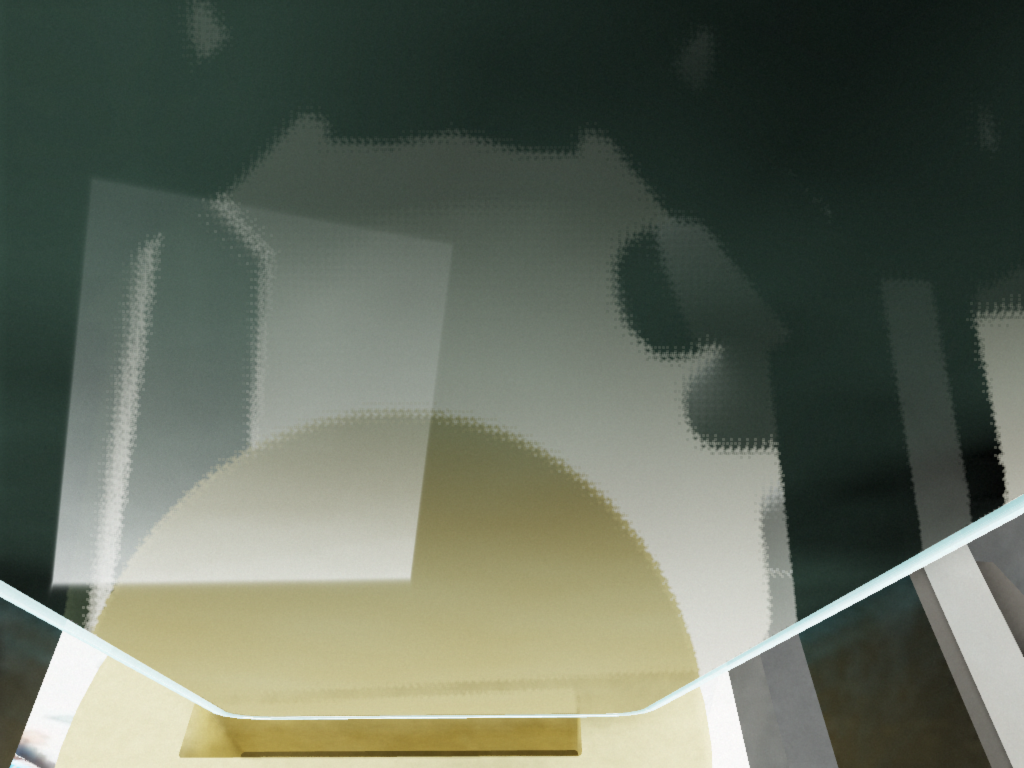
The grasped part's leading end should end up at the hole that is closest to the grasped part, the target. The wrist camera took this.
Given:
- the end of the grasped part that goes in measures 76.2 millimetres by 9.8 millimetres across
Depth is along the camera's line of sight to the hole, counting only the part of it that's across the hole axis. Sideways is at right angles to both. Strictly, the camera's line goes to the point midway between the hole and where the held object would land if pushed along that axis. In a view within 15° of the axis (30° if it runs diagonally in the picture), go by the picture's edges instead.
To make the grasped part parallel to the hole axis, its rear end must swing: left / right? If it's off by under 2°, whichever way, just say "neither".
neither

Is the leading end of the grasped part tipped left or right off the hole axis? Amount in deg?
Left, 1.4°

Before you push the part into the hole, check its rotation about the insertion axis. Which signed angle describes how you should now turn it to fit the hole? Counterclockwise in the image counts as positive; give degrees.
-2.2°

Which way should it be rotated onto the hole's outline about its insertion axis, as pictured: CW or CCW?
CW

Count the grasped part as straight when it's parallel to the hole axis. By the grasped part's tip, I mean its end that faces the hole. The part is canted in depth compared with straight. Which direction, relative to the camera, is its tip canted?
Away from the camera

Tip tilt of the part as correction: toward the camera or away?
As correction, the tip should be tilted 17.4° toward the camera.
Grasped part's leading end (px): (440, 690)
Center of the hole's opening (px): (381, 724)
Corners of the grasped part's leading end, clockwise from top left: (257, 662), (616, 662), (621, 717), (249, 720)
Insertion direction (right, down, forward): [0.05, 0.71, 0.70]
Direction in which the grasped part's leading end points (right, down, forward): [-0.09, 0.50, 0.86]

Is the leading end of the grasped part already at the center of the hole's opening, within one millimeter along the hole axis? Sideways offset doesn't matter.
No
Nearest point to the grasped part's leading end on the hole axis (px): (368, 693)
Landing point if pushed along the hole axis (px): (448, 721)
